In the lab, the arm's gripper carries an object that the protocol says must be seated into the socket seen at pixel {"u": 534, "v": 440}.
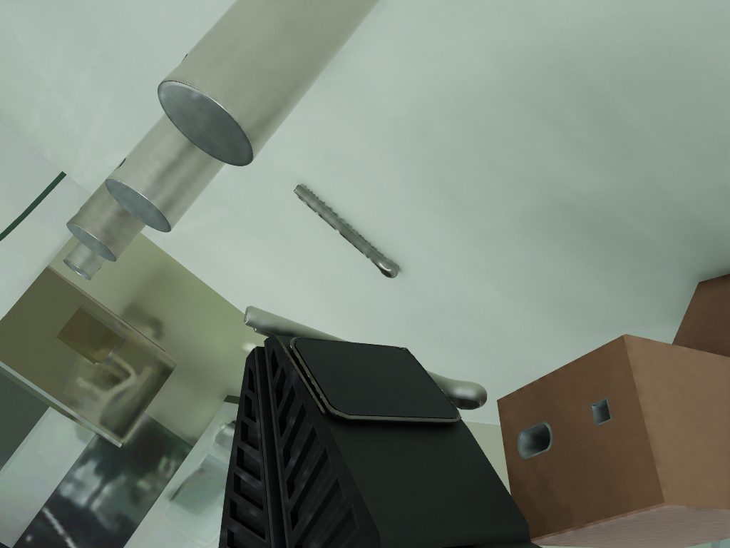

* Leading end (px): [482, 401]
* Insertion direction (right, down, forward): [0.87, 0.20, 0.45]
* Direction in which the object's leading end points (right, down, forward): [0.85, 0.35, 0.40]
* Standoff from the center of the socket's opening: 8.6 mm
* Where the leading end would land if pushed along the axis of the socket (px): [515, 406]

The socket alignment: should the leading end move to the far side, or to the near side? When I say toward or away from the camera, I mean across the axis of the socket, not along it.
Near side

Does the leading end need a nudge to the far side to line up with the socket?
No

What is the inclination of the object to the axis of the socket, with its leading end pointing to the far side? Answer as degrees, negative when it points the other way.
-1
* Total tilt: 9 degrees
